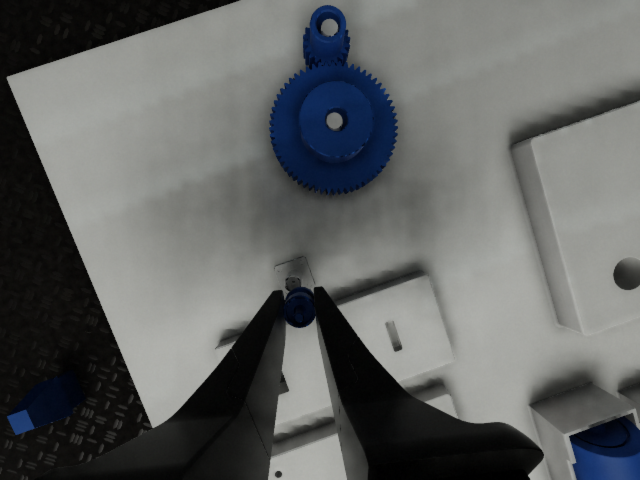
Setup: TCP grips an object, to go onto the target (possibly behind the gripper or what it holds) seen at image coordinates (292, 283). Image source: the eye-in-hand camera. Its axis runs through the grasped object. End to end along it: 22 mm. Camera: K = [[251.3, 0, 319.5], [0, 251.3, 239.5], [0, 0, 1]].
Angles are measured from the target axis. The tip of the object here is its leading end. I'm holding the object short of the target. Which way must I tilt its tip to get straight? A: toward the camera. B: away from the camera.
A
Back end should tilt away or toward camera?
away
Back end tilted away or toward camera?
toward
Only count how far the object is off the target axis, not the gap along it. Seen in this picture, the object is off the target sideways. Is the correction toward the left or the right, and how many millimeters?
Toward the left, 5.4 mm
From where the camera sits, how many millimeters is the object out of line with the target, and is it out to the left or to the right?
5.4 mm, to the right
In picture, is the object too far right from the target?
Yes
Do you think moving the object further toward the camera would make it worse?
No
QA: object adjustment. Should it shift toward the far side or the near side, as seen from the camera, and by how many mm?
Near side, 7.6 mm
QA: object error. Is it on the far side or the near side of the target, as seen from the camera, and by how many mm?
Far side, 7.6 mm
